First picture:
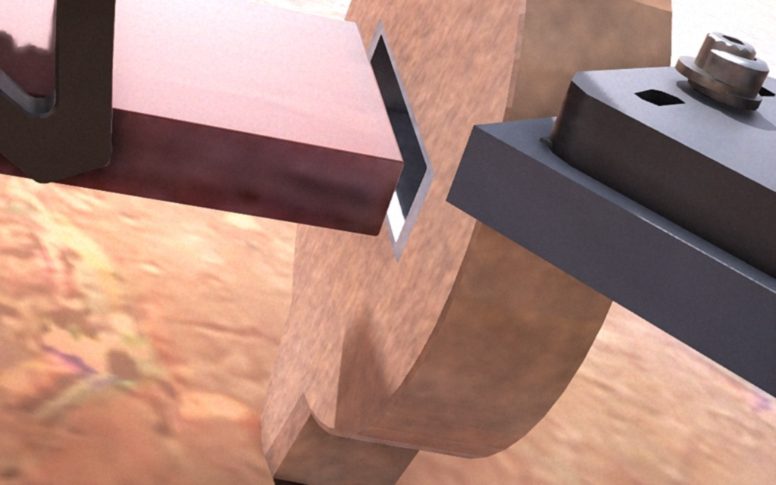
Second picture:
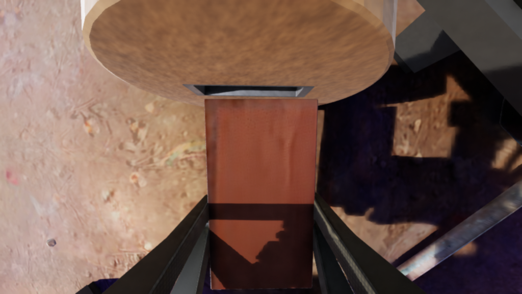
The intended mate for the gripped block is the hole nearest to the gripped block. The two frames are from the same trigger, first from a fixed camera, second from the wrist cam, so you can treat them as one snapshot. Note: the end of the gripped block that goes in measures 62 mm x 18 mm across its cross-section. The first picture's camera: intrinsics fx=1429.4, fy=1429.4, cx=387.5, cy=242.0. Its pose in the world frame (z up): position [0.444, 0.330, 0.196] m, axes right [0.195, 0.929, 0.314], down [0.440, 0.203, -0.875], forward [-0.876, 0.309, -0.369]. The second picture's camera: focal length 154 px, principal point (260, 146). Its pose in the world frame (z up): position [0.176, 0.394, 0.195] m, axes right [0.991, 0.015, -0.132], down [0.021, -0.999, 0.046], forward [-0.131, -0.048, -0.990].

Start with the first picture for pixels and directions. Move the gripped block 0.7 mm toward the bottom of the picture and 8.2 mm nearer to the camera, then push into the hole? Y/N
No. That move goes the wrong way. Tilt the gripped block's rear end 2.9° toward the top of the picture, pivoting on its leading end. Move the gripped block 0.7 mm toward the bottom of the picture and 8.2 mm further from the camera. Then slide it straight in.
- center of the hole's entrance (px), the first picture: (388, 131)
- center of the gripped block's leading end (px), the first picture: (367, 123)
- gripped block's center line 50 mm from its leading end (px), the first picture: (136, 79)
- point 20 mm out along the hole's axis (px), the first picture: (302, 110)
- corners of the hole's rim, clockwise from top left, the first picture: (381, 33), (427, 168), (395, 243), (355, 100)
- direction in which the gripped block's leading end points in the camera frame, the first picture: [0.94, 0.15, 0.30]
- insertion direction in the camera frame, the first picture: [0.93, 0.20, 0.31]
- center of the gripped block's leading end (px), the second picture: (261, 101)
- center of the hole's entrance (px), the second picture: (249, 91)
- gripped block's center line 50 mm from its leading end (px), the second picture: (261, 183)
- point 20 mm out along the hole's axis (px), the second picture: (249, 123)
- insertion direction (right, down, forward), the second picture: [0.01, -1.00, -0.05]
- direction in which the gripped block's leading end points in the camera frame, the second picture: [0.00, -1.00, -0.10]
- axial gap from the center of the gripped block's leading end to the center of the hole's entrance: 7.3 mm
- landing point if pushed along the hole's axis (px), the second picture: (261, 89)
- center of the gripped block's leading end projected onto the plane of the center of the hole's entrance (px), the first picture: (399, 131)
